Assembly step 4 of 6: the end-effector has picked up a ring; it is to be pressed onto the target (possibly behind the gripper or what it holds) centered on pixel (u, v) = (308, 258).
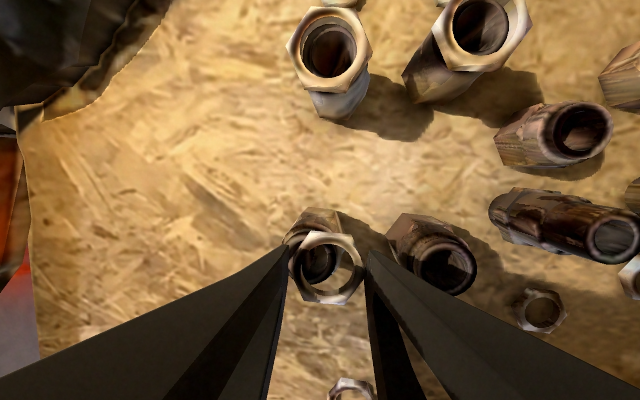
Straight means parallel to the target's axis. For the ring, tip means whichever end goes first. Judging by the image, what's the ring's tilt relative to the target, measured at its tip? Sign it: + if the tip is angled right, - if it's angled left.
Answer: -5°
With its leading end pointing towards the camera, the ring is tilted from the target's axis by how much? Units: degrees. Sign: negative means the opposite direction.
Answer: -2
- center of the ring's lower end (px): (327, 266)
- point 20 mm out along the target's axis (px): (299, 281)
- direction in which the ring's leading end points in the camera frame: [0.00, -0.10, 0.99]
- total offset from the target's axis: 8 mm
